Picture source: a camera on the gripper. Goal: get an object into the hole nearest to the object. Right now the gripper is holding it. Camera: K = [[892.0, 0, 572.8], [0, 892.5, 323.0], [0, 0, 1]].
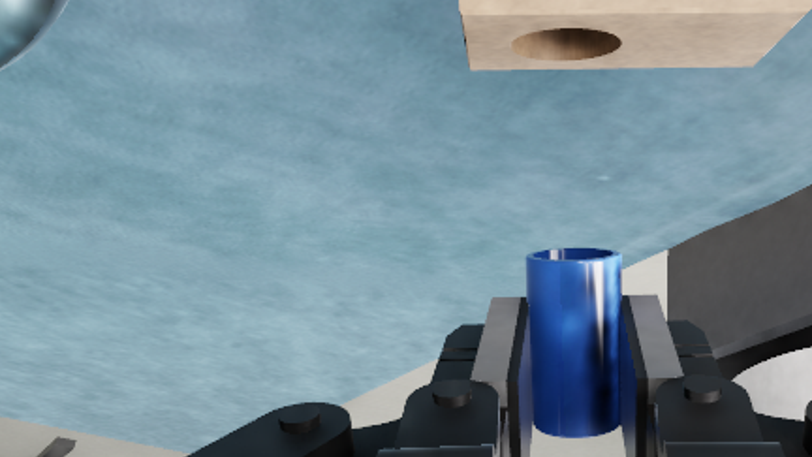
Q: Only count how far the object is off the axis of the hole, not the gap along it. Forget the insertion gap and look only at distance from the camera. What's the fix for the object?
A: Move it toward the camera.
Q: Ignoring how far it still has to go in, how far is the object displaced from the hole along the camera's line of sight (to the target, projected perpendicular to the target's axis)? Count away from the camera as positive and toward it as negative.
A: +11 mm
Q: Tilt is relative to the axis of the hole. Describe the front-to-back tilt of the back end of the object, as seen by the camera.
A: Leaning away from the camera
